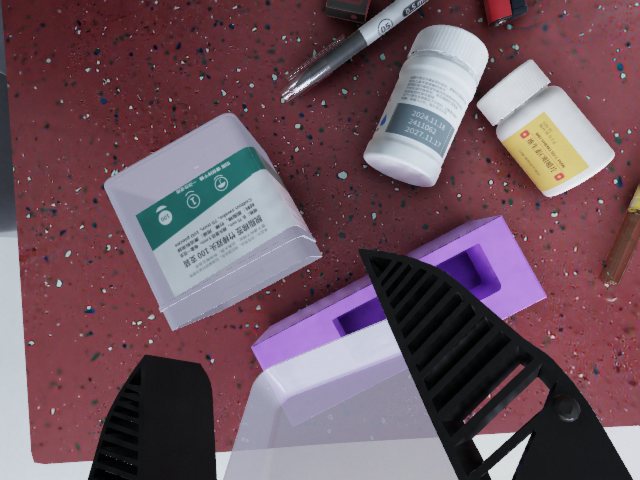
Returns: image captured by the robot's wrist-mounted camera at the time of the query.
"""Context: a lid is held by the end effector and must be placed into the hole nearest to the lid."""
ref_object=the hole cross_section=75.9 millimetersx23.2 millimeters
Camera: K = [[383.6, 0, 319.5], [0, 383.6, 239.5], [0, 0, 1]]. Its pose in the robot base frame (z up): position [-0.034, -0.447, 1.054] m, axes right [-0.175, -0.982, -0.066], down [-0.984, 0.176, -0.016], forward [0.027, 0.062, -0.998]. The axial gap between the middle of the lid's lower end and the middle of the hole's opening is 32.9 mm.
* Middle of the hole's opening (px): (416, 304)
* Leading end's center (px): (344, 356)
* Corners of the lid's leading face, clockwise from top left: (263, 368), (412, 307), (432, 342), (287, 397)
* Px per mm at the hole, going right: 2.2
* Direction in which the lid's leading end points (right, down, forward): [0.08, -0.43, 0.90]
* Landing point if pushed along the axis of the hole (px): (344, 335)
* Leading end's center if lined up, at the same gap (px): (433, 317)
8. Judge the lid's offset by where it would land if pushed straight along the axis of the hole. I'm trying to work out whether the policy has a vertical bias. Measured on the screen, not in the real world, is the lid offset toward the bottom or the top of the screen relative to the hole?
Bottom
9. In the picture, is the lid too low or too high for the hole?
It's too low in the picture.
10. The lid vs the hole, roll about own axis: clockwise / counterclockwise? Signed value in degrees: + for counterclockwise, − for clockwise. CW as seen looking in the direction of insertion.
0
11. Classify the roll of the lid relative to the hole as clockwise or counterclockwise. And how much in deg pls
0°
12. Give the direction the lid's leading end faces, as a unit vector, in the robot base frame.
[0.43, -0.10, -0.90]
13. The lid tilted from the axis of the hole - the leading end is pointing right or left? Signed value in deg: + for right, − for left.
1
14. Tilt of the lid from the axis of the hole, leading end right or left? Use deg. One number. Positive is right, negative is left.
1
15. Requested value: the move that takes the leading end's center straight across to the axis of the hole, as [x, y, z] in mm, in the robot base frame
[8.8, -34.9, 0.0]
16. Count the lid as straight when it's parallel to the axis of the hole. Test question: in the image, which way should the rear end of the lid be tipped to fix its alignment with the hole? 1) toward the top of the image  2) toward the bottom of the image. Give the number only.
1
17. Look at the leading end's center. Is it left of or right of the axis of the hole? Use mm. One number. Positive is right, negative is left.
-32.8
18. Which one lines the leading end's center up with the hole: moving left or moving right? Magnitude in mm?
32.8 mm right
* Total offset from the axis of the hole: 36.0 mm
